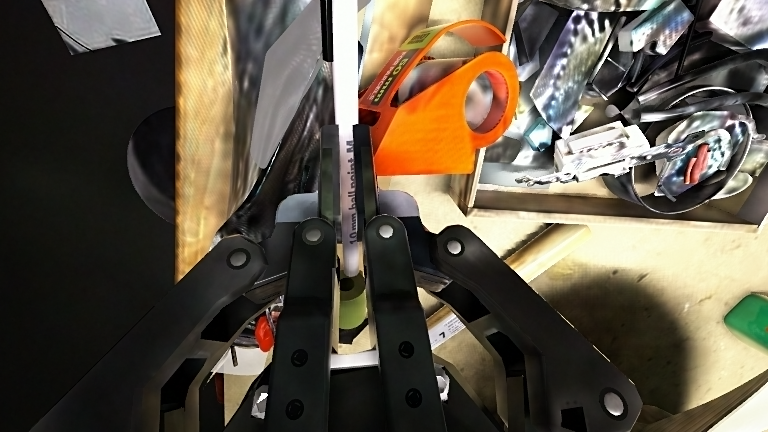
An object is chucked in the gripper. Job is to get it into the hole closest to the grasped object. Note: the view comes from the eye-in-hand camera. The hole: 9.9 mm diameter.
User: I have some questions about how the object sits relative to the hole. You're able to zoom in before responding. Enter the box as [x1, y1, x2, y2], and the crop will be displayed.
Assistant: [300, 220, 400, 320]
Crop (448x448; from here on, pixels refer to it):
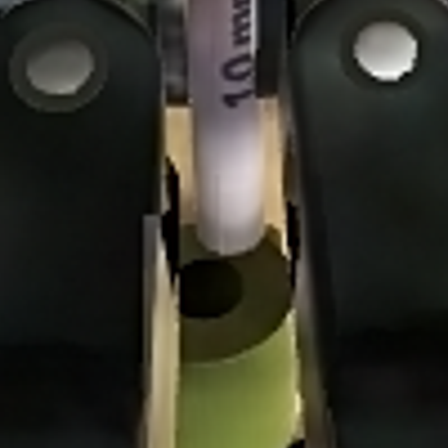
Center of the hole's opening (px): [206, 288]
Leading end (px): [231, 229]
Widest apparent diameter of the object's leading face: 70 px
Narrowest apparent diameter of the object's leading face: 53 px
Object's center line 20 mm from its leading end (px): [227, 108]
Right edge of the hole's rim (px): [245, 284]
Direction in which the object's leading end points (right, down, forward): [-0.05, 0.78, 0.63]
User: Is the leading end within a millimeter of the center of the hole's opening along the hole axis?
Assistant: No
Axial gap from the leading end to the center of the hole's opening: 14.2 mm
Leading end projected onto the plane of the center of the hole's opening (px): [235, 307]
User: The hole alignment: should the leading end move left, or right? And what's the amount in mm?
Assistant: 3.5 mm left
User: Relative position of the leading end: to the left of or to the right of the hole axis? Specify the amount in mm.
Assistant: 3.5 mm right
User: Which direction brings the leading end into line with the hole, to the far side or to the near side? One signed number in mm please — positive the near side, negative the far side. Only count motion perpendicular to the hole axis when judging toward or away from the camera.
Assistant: -3.5
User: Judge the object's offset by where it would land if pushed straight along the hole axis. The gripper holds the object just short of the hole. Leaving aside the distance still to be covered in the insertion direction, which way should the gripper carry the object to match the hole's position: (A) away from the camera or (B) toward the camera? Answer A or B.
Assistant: A
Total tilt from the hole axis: 2 degrees
